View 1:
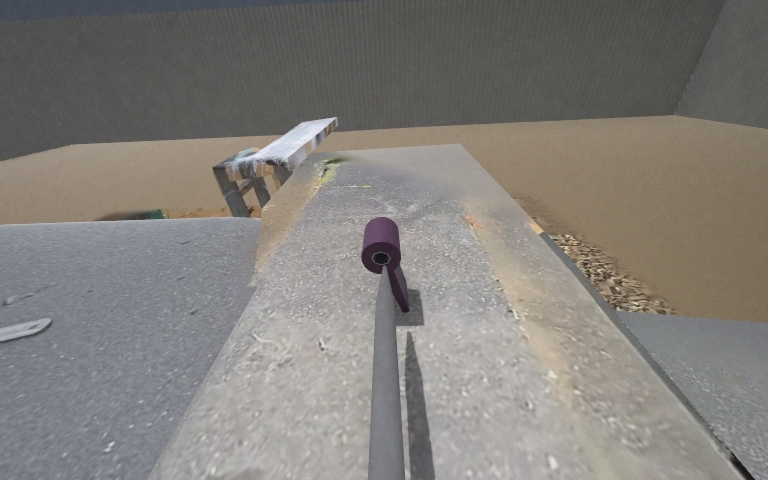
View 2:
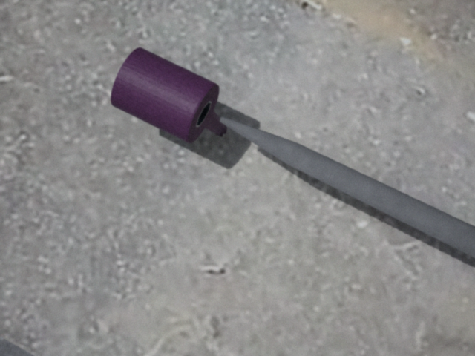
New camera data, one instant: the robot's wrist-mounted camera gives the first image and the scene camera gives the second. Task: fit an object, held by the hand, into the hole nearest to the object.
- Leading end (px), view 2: (221, 118)
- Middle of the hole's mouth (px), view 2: (203, 114)
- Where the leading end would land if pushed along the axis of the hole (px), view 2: (206, 112)

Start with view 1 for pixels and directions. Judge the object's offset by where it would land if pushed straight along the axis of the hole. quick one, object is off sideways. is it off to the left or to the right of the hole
to the right
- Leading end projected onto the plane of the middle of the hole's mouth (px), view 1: (384, 261)
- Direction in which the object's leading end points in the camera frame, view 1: [0.00, -0.52, 0.86]
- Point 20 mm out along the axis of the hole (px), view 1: (380, 283)
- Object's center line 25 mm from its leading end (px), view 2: (291, 153)
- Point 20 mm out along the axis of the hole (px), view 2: (259, 141)
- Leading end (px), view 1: (384, 267)

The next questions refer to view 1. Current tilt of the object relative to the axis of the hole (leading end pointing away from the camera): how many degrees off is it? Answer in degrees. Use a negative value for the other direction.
0
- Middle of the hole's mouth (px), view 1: (381, 258)

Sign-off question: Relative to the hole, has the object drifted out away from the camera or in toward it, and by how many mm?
Out away from the camera, 1.7 mm

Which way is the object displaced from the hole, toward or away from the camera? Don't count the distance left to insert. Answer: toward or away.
away
